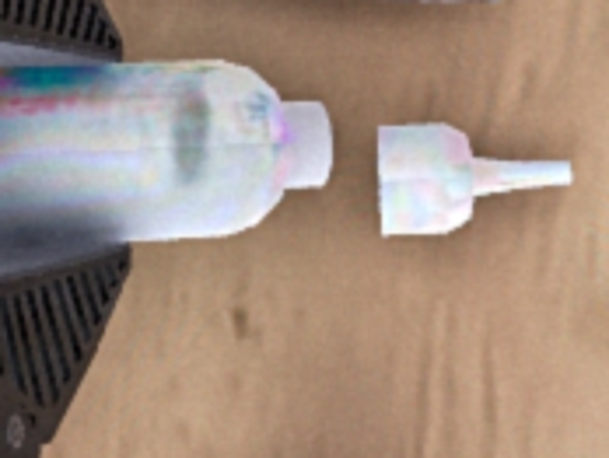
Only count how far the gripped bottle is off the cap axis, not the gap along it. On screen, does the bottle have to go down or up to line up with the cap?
Down
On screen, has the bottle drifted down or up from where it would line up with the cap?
Up
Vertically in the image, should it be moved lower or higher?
Lower
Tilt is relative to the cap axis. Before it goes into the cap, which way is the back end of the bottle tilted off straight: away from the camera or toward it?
The back end is tilted 21° toward the camera.
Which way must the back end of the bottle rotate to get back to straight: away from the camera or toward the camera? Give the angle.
Away from the camera, 21°
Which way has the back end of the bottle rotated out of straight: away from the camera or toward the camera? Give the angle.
Toward the camera, 21°
